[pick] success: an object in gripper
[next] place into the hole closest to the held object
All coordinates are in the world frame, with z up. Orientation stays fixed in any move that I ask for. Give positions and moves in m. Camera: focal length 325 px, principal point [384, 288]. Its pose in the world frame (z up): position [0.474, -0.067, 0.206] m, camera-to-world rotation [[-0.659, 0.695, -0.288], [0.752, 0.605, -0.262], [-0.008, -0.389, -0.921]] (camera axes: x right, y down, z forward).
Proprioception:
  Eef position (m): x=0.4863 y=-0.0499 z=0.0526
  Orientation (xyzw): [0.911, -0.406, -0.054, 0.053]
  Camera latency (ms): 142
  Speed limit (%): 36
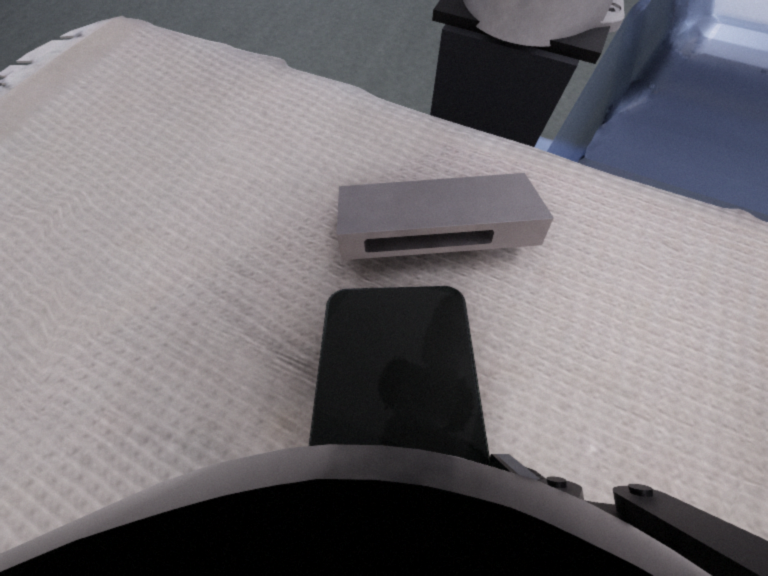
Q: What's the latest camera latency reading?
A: 142 ms
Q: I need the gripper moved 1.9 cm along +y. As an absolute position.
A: x=0.4863 y=-0.0309 z=0.0526
